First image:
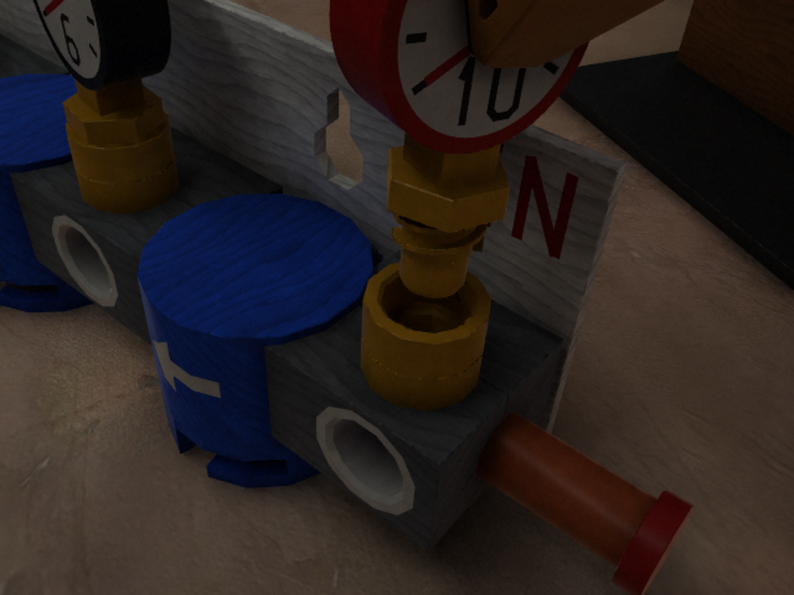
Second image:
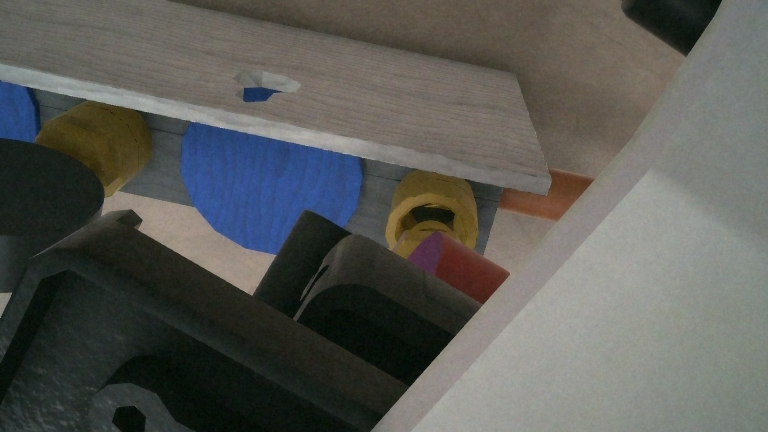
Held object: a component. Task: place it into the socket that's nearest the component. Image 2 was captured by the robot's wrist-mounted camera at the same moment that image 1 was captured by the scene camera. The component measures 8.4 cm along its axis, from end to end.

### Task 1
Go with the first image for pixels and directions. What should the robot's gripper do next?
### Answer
Tilt the component's back end 2 degrees to the left and 5 degrees toward the viewer, pivoting on its leading end. Then guide it straight in.
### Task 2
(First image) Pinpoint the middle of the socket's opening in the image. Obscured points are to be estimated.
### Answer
(427, 298)
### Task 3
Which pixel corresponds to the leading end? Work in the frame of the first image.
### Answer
(430, 281)
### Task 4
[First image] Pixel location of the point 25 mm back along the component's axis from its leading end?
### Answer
(445, 184)
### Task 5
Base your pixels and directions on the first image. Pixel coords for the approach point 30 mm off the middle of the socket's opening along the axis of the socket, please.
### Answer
(438, 188)
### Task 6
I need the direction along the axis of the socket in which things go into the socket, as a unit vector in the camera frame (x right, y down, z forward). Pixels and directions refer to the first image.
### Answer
[-0.05, 0.75, 0.66]
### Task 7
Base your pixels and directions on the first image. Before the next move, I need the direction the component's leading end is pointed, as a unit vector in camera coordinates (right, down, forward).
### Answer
[-0.10, 0.80, 0.59]
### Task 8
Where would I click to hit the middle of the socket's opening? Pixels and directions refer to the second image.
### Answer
(431, 234)
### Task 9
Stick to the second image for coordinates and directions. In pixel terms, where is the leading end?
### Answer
(431, 240)
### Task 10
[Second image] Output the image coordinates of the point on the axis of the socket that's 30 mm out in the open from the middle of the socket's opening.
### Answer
(427, 284)
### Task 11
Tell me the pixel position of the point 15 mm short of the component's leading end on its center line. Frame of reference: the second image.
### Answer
(429, 260)
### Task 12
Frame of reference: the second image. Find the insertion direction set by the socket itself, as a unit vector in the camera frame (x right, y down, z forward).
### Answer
[0.10, -0.44, 0.89]
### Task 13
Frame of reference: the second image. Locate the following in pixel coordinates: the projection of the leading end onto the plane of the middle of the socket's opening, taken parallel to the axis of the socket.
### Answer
(431, 233)
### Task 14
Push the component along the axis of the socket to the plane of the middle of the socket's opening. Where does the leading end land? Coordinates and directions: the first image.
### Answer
(429, 297)
